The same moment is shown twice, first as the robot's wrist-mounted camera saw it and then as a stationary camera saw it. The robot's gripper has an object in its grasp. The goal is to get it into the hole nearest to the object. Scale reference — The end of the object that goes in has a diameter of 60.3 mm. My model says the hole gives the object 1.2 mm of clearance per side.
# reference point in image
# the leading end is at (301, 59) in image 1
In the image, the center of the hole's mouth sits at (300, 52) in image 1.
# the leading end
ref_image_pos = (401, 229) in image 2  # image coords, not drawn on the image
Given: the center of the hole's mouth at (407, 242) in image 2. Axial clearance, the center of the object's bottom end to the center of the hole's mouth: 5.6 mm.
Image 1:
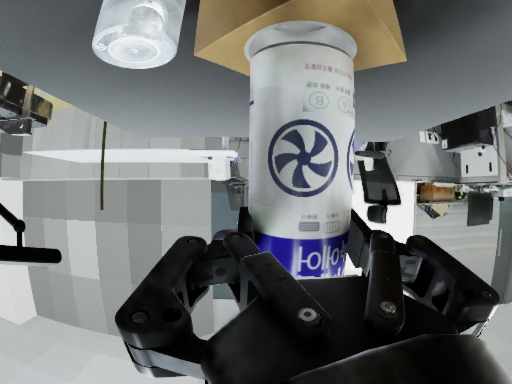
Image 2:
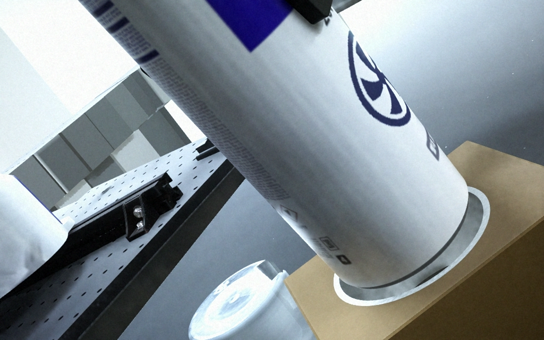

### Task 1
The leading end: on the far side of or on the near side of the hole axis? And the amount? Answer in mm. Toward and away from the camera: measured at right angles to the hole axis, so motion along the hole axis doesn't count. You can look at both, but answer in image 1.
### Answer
Near side, 1.1 mm
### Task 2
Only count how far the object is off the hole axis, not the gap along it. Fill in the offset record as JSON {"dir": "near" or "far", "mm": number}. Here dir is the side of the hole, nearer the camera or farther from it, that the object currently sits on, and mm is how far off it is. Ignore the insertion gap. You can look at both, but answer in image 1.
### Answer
{"dir": "near", "mm": 1.1}
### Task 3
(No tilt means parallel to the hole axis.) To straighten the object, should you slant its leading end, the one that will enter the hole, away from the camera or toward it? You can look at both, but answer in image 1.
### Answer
away
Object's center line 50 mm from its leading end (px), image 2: (323, 137)
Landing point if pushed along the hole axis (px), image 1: (301, 52)
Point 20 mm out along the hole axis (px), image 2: (380, 202)
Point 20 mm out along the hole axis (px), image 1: (302, 82)
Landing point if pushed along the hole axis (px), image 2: (408, 240)
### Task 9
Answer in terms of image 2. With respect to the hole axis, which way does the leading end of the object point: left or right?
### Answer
Right
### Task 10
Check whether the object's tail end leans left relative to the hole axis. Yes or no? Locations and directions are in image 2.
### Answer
Yes
